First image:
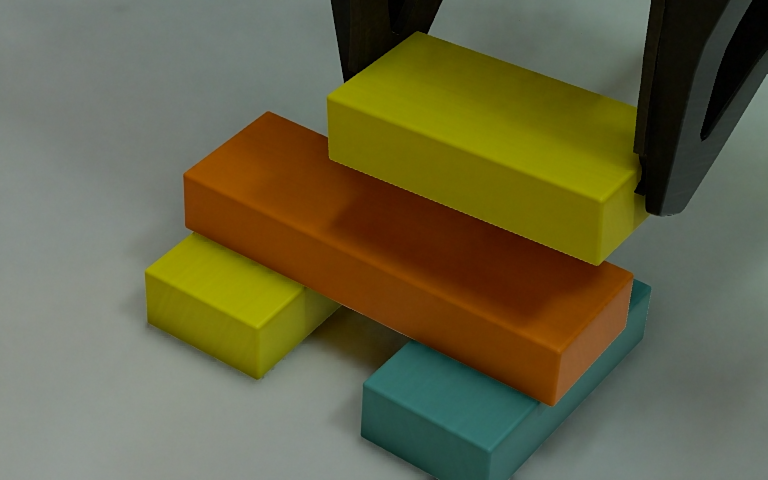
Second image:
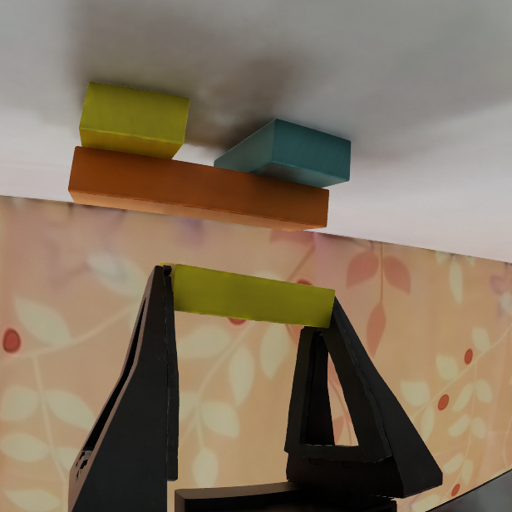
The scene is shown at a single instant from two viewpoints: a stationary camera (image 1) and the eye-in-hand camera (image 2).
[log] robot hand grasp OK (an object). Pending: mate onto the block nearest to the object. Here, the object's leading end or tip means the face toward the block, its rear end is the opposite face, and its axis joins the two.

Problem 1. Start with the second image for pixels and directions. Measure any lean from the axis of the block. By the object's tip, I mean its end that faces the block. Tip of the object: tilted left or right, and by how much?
Right by 4°
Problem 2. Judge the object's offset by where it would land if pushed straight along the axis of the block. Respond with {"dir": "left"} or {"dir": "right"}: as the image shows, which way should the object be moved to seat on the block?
{"dir": "left"}
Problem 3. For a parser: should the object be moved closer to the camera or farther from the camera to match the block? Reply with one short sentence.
It should be moved closer to the camera.
